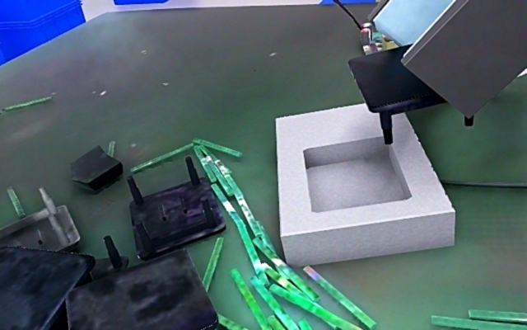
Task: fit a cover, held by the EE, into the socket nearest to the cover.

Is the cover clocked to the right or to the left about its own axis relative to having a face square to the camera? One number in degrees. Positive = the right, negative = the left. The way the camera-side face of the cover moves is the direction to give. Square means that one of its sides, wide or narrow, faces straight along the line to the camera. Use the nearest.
13

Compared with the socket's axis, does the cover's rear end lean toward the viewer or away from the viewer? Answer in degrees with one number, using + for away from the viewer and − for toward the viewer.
-1

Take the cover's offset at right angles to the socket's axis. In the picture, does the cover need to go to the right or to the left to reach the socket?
It needs to go to the left.

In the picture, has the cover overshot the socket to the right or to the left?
It has overshot to the right.

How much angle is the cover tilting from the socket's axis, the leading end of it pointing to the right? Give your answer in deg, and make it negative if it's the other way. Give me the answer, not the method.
3

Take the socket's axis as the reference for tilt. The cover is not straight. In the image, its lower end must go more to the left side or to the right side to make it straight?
left

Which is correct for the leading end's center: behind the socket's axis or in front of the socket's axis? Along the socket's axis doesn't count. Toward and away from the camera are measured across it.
behind

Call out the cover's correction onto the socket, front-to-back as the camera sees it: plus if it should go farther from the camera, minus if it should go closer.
-6.1 mm

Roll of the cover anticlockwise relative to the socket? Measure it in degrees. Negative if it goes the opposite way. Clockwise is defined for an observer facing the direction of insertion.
2
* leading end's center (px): (414, 110)
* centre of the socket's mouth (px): (352, 171)
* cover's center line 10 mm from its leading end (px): (411, 87)
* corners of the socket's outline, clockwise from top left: (302, 149), (387, 135), (413, 198), (310, 213)
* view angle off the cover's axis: 60 degrees
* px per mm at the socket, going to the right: 2.5
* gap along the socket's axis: 22.6 mm
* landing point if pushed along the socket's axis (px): (415, 158)
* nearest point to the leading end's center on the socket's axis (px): (347, 123)
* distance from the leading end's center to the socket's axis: 26.2 mm
